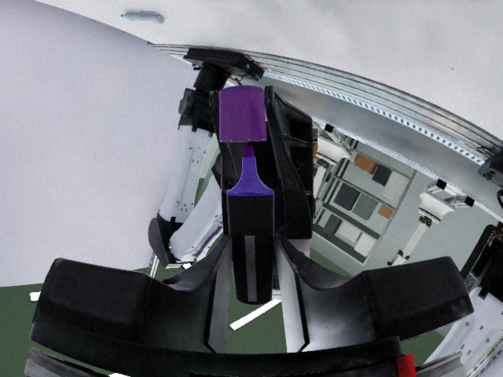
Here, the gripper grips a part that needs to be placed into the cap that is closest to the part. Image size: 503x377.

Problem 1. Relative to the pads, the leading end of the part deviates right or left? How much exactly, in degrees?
1 degree left
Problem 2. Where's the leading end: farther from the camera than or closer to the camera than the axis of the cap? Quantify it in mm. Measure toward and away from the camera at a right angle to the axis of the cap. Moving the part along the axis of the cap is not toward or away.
Unclear from this view: probably between 14.0 mm closer and 17.0 mm farther. I'd look again from closer, or from another side.
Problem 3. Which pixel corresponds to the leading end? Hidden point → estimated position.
[248, 145]
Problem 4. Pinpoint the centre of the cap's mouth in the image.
[243, 140]
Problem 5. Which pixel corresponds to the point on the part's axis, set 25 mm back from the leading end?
[250, 188]
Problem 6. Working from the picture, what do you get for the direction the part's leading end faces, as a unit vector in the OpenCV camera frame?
[-0.03, -0.99, -0.16]
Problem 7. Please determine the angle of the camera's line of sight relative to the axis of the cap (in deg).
86
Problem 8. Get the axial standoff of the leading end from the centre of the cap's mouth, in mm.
2.9
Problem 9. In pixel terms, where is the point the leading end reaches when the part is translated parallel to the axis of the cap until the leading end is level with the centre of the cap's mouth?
[248, 140]
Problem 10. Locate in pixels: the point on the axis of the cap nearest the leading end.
[243, 145]
